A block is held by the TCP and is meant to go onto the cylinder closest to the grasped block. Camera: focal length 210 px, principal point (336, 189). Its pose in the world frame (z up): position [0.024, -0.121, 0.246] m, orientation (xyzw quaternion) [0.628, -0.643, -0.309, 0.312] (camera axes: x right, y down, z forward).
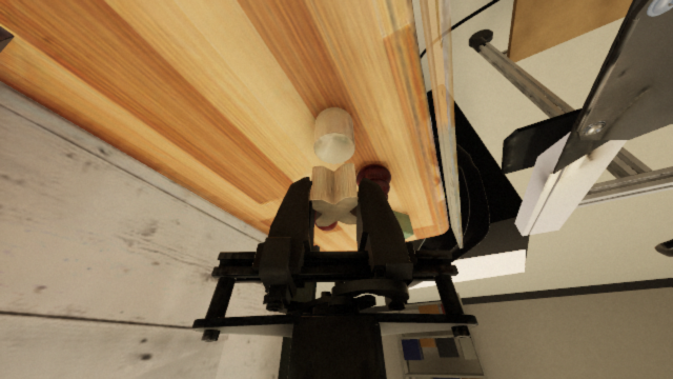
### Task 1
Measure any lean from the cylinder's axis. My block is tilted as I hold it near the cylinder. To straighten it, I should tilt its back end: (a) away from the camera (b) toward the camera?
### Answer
a
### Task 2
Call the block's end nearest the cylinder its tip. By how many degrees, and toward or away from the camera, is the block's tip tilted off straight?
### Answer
3 degrees, away from the camera.
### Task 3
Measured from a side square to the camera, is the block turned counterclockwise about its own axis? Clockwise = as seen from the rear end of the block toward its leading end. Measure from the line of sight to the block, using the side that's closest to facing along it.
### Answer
Yes
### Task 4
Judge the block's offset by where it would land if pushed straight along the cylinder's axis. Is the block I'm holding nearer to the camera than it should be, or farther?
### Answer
It's nearer than it should be.
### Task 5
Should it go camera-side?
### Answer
No.
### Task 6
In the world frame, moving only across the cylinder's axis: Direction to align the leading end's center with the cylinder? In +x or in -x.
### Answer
-x
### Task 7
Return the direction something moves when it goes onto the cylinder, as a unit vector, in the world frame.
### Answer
[0.00, 0.00, -1.00]
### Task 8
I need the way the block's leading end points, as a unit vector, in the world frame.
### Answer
[-0.06, 0.00, -1.00]
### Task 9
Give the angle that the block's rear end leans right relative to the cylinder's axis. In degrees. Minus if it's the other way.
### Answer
0
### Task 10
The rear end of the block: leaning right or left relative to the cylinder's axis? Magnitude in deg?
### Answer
0 deg
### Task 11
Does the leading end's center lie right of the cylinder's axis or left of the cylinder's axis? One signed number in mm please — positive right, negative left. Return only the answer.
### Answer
0
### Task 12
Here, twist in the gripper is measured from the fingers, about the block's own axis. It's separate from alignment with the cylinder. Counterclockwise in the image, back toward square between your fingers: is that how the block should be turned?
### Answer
No
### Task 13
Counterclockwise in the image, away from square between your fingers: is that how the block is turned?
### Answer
Yes
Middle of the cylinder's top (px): (334, 149)
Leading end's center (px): (335, 179)
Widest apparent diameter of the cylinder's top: 42 px
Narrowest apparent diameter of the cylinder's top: 32 px
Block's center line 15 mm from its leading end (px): (335, 199)
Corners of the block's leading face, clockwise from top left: (311, 166), (354, 162), (356, 191), (319, 194)
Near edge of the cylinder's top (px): (334, 132)
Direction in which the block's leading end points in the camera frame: [-0.01, -0.75, 0.66]
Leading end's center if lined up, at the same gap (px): (334, 181)
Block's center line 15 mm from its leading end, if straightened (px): (335, 200)
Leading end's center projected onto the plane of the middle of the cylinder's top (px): (334, 147)
